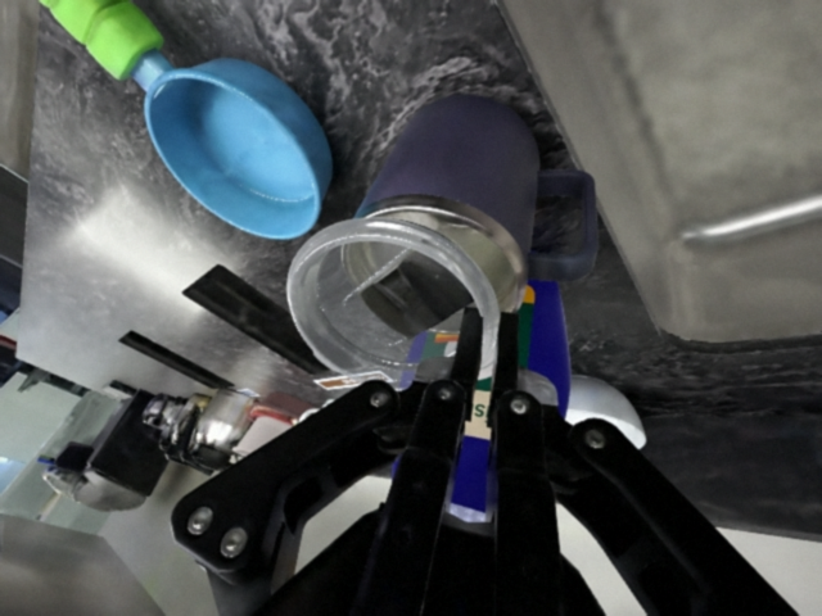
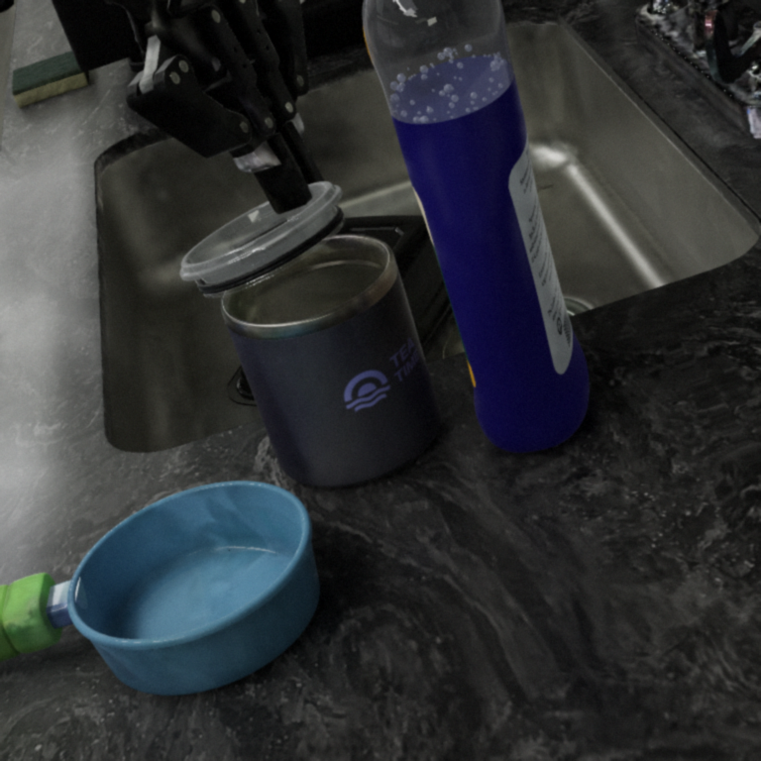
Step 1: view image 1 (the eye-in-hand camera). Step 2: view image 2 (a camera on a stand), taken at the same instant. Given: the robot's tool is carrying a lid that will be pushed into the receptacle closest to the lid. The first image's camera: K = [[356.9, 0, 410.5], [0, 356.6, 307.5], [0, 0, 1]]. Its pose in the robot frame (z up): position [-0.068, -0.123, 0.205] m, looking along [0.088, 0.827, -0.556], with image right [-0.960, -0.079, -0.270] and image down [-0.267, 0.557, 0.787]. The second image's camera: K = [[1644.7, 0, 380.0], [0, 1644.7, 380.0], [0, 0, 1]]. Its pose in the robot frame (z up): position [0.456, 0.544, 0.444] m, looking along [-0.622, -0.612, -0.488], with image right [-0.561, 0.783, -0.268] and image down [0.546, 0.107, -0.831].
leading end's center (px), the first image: [397, 299]
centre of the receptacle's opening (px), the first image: [428, 283]
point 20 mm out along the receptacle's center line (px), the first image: [417, 316]
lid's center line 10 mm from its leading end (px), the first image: [391, 313]
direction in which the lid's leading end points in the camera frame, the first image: [0.21, -0.61, 0.76]
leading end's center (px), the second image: [274, 257]
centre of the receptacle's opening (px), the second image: [306, 278]
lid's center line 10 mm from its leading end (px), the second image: [264, 239]
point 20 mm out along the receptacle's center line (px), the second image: [294, 242]
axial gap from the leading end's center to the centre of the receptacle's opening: 17.5 mm
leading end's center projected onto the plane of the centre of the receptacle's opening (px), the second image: [285, 287]
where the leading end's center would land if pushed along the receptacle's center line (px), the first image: [408, 270]

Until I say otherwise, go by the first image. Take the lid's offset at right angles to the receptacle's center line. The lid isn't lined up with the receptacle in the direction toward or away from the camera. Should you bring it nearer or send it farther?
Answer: Farther

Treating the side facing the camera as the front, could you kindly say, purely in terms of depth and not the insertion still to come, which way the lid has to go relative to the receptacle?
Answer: Toward the back

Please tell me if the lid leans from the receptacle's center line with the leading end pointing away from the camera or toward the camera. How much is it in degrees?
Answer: away, 16 degrees

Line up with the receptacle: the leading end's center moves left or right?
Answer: right

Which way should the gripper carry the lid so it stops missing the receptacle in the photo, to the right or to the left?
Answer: It should carry it to the right.

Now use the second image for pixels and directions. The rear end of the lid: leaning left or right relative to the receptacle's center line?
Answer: left

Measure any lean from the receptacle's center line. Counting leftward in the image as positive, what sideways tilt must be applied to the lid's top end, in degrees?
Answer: -10°

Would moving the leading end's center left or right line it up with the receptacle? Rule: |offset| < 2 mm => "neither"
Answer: right

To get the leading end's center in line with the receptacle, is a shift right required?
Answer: yes
